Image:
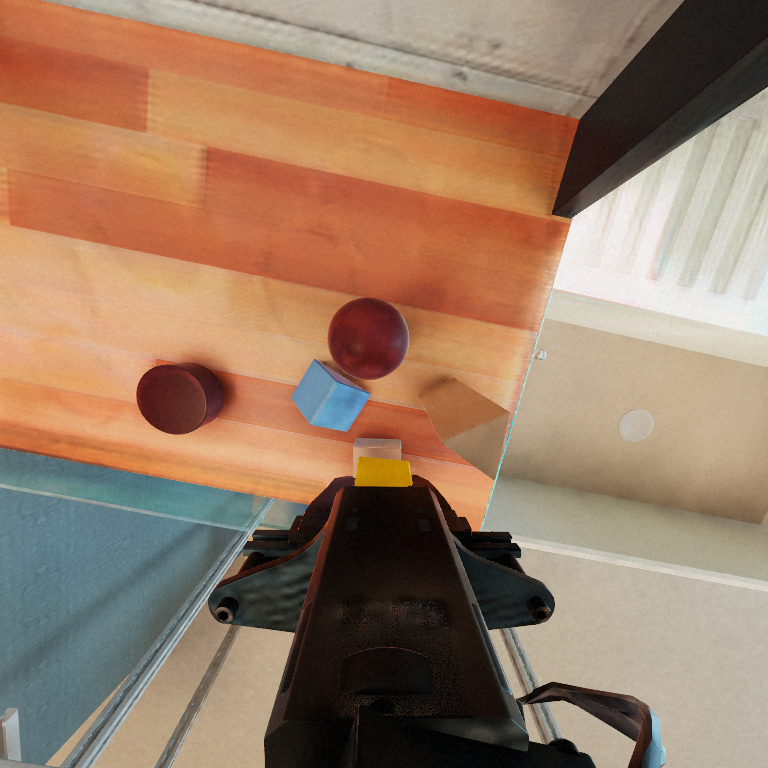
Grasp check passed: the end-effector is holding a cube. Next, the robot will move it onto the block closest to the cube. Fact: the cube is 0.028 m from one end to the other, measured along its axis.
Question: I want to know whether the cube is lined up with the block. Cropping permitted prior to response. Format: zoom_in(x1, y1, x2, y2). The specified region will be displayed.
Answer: zoom_in(320, 430, 420, 530)
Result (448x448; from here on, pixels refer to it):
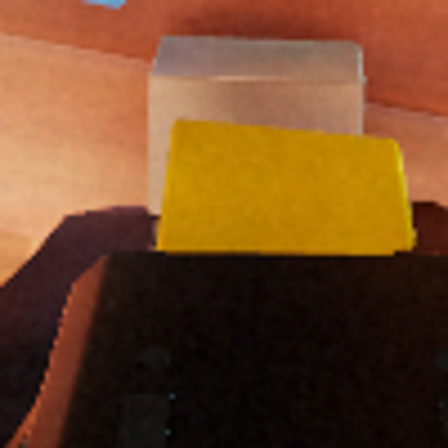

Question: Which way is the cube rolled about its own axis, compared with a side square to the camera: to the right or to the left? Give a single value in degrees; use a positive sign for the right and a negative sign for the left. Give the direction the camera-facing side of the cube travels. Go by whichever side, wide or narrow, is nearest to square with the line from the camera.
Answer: 7

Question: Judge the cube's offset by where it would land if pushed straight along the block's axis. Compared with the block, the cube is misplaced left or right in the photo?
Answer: Right

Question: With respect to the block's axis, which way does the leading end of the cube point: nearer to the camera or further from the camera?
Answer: nearer

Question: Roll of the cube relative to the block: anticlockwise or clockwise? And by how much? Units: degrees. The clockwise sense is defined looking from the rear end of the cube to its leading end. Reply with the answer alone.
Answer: 5 deg clockwise

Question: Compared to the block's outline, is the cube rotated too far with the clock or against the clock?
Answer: with

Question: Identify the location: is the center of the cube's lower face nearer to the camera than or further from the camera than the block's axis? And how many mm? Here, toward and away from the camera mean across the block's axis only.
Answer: 1.7 mm further

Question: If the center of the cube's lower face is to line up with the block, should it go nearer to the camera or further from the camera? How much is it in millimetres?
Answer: 1.7 mm nearer

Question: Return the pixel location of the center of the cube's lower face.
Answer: [272, 215]

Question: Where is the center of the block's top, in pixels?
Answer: [253, 179]

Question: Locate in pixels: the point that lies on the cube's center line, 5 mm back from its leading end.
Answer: [272, 243]

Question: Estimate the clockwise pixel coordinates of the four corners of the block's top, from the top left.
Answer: [147, 74], [366, 82], [356, 282], [144, 274]

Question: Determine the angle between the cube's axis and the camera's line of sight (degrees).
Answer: 41

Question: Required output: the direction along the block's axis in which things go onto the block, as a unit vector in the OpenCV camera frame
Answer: [0.01, -0.18, 0.98]

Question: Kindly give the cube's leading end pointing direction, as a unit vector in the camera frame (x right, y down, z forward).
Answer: [-0.01, -0.36, 0.93]

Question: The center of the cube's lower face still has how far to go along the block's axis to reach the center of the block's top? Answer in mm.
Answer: 5.8 mm

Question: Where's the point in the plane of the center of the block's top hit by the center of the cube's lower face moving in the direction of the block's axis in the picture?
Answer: [273, 192]

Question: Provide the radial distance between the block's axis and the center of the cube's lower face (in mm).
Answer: 3.2
